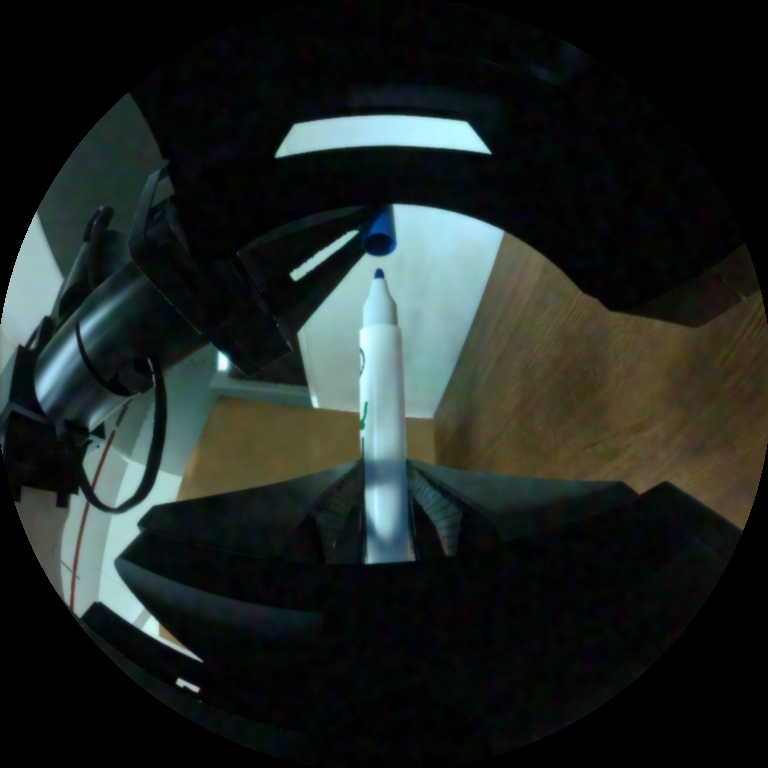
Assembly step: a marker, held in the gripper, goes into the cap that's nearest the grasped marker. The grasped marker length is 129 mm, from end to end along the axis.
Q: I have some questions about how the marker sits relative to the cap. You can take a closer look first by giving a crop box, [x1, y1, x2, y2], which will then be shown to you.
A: [290, 180, 440, 330]
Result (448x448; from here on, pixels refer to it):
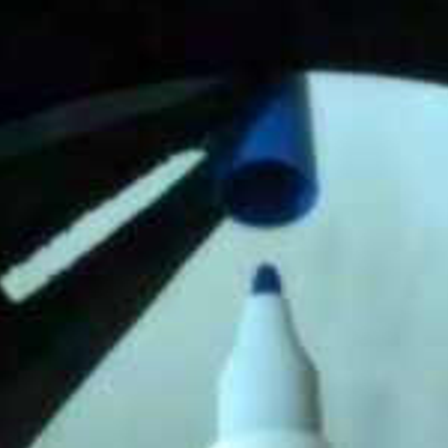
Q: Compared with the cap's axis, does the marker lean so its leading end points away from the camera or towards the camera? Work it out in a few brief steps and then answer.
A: Leading end at (266, 265)
20 mm back along its center line: (269, 395)
If it were straight, that would be at (266, 382)
The difference has a component of 14.9 px away from the camera
At about 4.52 px/mm, that's 14.9 / 4.52 = 3.3 mm
Its back end leans asin(3.3 / 20) = 9° that way, so its leading end points towards the camera
So: Towards
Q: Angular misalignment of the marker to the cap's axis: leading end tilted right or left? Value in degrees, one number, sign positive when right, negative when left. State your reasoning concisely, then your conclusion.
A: Leading end at (266, 265)
20 mm back along its center line: (269, 395)
If it were straight, that would be at (266, 382)
The difference has a component of 3.0 px right
At about 8.06 px/mm, that's 3.0 / 8.06 = 0.4 mm
Its back end leans asin(0.4 / 20) = 1° that way, so its leading end points left
So: -1
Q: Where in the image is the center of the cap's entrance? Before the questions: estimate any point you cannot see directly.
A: (265, 193)
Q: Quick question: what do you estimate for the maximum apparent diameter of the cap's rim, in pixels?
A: 92 px
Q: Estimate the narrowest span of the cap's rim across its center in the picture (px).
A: 66 px
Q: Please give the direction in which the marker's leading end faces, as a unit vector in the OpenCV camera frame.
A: [-0.03, -0.99, 0.16]
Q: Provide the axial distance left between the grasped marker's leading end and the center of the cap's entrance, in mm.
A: 14.5 mm
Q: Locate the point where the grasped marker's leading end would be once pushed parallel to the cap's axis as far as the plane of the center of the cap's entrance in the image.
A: (266, 196)
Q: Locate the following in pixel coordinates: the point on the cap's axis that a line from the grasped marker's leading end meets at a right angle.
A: (265, 262)
